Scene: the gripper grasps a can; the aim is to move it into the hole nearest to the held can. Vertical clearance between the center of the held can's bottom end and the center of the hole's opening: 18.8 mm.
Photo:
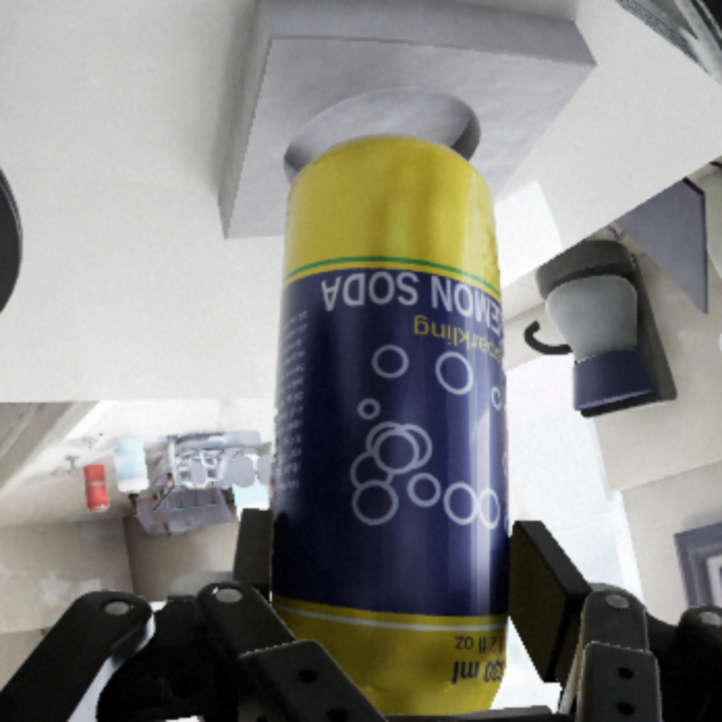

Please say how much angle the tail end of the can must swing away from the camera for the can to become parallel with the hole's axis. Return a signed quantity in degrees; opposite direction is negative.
5
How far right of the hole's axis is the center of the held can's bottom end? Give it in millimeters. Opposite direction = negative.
-1.0
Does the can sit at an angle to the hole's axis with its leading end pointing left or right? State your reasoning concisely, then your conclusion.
Leading end at (390, 186)
50 mm back along its center line: (391, 342)
If it were straight, that would be at (433, 342)
The difference has a component of 40.2 px left
At about 3.79 px/mm, that's 40.2 / 3.79 = 10.6 mm
Its tail end leans asin(10.6 / 50) = 12° that way, so its leading end points right
Answer: Right
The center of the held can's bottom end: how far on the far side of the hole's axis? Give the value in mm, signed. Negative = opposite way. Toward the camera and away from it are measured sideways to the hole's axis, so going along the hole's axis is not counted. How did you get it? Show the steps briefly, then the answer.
Leading end at (390, 186), hole at (383, 153)
Gap along the axis ≈ 18.8 mm
Pushed straight in, it lands at (375, 137)
Its miss has a component of 18.0 px towards the camera
Scale that way ≈ 1.84 px/mm
Offset = 18.0 / 1.84 = 9.8 mm
Answer: -9.8
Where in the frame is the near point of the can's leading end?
(374, 130)
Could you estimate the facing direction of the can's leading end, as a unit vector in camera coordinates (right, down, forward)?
[0.05, -0.98, 0.21]
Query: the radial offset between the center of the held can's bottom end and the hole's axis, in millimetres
9.8
